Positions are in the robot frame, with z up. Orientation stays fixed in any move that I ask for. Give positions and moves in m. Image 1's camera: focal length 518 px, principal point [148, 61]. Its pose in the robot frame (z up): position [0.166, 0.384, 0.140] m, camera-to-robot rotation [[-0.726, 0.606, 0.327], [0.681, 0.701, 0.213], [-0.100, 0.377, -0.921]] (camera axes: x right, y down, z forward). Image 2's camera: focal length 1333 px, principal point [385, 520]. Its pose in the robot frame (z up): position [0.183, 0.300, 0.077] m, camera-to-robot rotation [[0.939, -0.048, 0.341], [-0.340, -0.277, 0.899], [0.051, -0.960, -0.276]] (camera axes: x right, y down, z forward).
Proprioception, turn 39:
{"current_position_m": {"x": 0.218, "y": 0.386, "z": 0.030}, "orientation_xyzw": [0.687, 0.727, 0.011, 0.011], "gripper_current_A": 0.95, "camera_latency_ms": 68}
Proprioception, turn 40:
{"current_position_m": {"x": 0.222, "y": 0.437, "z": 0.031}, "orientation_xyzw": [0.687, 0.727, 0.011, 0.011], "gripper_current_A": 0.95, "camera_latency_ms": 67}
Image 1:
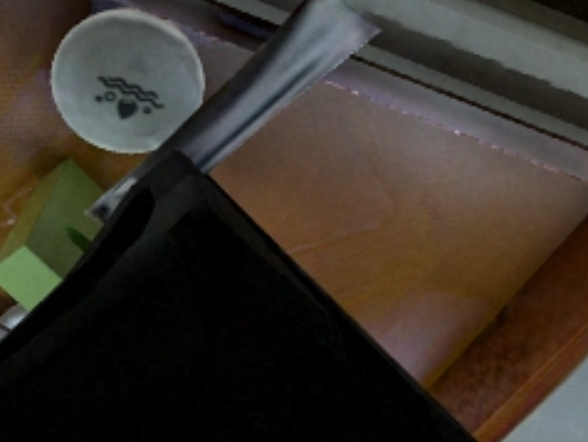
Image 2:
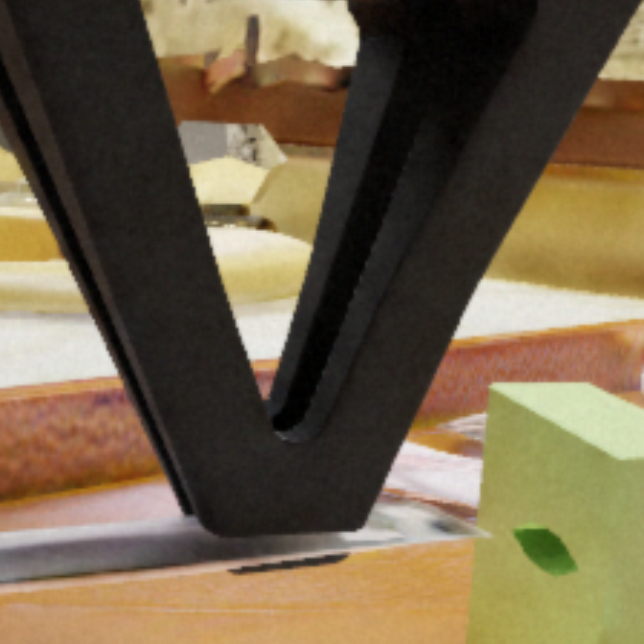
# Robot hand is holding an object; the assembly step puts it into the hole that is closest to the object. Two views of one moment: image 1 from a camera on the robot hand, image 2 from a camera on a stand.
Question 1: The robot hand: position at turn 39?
{"x": 0.218, "y": 0.386, "z": 0.030}
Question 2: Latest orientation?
[0.687, 0.727, 0.011, 0.011]
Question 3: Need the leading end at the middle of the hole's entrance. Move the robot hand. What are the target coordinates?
{"x": 0.234, "y": 0.439, "z": 0.026}
